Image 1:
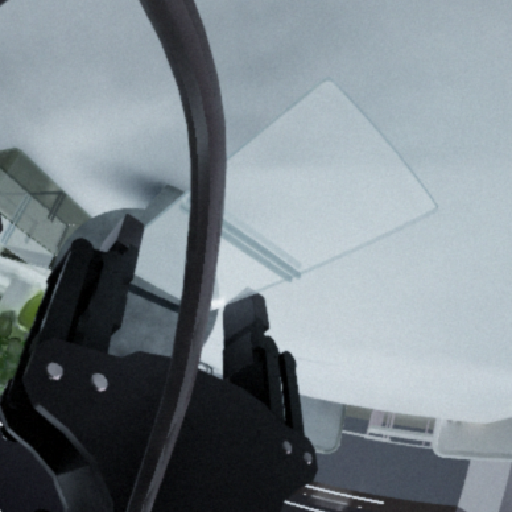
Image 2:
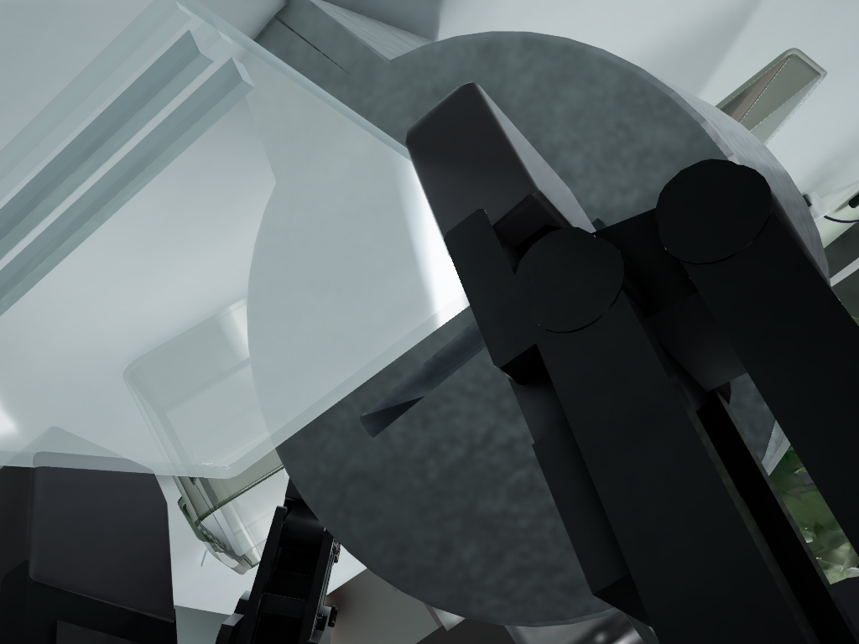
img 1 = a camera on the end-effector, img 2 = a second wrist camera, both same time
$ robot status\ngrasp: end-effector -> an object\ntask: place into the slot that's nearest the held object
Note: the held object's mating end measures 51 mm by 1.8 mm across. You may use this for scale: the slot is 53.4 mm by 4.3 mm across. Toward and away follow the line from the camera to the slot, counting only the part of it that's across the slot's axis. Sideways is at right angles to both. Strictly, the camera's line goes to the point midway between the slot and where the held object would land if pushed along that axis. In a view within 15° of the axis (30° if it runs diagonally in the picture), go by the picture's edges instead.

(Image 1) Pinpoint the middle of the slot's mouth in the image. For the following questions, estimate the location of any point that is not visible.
[139, 291]
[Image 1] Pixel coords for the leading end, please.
[159, 286]
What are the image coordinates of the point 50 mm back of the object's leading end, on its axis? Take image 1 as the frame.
[235, 244]
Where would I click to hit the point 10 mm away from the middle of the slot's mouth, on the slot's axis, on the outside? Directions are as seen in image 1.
[143, 289]
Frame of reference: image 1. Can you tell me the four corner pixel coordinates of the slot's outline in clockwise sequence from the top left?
[94, 266], [185, 308], [182, 315], [90, 273]
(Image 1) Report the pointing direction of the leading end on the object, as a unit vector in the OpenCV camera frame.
[-0.54, 0.39, 0.75]
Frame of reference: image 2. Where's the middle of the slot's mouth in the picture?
[476, 336]
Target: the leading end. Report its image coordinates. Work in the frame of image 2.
[375, 367]
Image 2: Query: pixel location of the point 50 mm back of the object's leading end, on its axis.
[37, 274]
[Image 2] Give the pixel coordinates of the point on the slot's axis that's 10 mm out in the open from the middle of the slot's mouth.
[447, 343]
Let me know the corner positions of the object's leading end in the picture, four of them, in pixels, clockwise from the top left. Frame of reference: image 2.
[229, 467], [535, 240], [543, 252], [234, 479]
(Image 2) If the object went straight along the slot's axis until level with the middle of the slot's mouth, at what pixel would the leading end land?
[491, 338]
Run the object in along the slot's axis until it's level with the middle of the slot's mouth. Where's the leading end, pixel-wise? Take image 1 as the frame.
[141, 296]
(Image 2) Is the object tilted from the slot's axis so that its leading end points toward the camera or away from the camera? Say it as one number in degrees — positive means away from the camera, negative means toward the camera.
4
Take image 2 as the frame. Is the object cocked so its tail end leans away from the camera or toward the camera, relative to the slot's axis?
Toward
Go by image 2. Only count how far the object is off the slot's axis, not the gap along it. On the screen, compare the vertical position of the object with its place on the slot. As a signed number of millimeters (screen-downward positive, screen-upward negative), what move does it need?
-0.9 mm
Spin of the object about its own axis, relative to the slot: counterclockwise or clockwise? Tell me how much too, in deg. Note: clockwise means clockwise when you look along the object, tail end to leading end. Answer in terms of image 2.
Clockwise, 1 degree
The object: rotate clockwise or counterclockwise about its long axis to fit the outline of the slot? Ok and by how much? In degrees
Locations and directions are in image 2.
Counterclockwise, 1 degree
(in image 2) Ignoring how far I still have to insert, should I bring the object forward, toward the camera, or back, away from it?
I should bring it back.
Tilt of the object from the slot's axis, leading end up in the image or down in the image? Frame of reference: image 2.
Down
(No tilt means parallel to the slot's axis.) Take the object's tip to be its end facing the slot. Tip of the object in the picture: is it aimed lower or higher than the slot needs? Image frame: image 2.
lower
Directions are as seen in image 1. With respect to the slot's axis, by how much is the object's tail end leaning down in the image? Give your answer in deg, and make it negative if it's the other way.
0
